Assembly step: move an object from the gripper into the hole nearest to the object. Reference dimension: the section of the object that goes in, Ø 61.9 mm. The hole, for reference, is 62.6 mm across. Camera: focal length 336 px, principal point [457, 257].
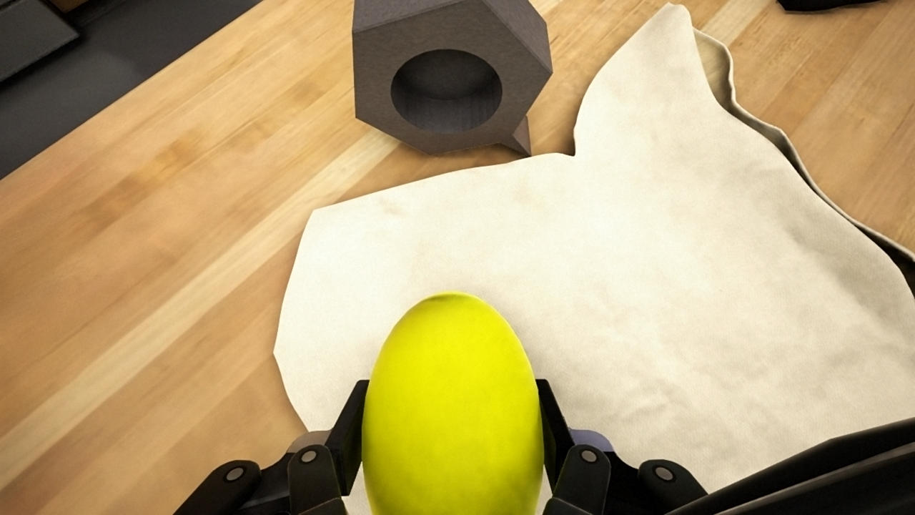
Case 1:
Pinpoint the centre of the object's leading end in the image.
[450, 293]
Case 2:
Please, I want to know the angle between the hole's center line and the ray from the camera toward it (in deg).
47.6°
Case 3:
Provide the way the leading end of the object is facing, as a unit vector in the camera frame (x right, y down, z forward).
[-0.03, -0.93, 0.37]
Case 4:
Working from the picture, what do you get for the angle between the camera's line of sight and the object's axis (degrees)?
74.2°
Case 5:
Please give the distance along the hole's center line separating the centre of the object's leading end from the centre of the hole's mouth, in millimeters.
112.2 mm
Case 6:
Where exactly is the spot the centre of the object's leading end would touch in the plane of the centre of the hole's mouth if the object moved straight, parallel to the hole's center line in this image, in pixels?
[446, 98]
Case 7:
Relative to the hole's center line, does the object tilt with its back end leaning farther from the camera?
no
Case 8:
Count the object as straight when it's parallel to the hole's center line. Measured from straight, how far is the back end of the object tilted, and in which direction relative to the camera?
4.9°, toward the camera
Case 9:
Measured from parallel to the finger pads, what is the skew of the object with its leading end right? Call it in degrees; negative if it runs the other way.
-1.3
